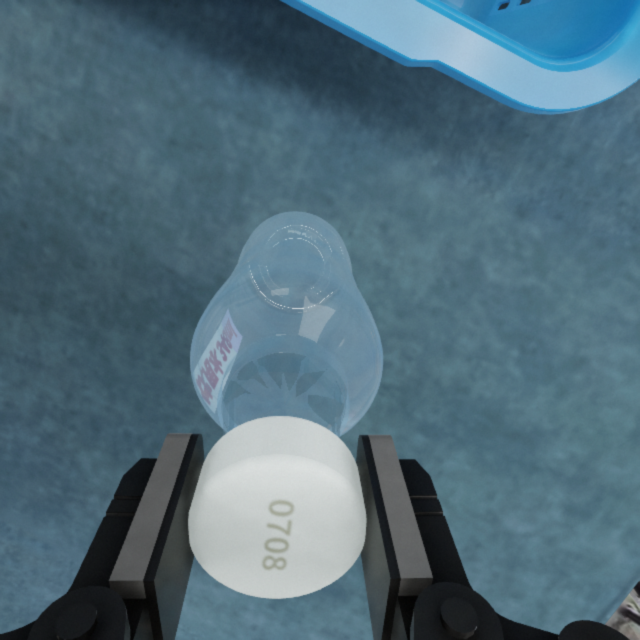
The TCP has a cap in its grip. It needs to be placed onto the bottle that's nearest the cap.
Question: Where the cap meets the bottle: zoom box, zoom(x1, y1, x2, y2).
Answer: zoom(80, 290, 380, 590)
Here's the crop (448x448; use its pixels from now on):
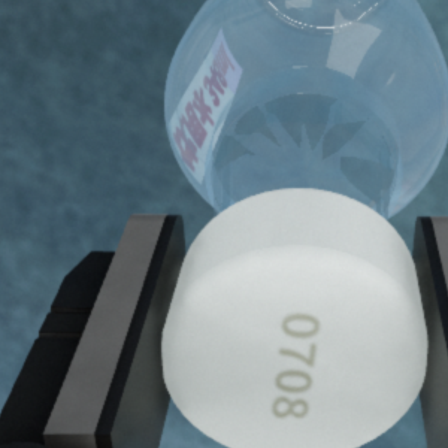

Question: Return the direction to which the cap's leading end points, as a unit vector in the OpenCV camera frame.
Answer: [-0.04, -0.35, 0.94]

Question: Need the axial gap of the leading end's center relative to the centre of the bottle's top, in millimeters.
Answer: 9 mm

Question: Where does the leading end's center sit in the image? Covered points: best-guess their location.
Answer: [299, 285]

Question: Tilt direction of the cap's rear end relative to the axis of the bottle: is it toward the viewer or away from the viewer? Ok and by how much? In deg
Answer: 0 degrees

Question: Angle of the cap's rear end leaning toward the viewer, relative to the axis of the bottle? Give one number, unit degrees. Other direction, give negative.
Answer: 0

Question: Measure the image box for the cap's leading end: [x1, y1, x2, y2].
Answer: [181, 184, 415, 374]

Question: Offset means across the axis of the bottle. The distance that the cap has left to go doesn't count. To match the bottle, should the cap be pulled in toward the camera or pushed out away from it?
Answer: Pulled in

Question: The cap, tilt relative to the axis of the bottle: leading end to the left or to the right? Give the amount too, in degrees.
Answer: Left, 1 degree

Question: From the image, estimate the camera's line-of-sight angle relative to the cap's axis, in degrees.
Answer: 39 degrees

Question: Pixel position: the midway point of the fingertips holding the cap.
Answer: [298, 290]

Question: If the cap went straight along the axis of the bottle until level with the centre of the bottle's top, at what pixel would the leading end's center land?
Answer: [302, 247]

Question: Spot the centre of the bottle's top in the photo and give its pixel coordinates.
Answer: [302, 201]

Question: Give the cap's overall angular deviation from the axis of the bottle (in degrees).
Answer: 1 degree
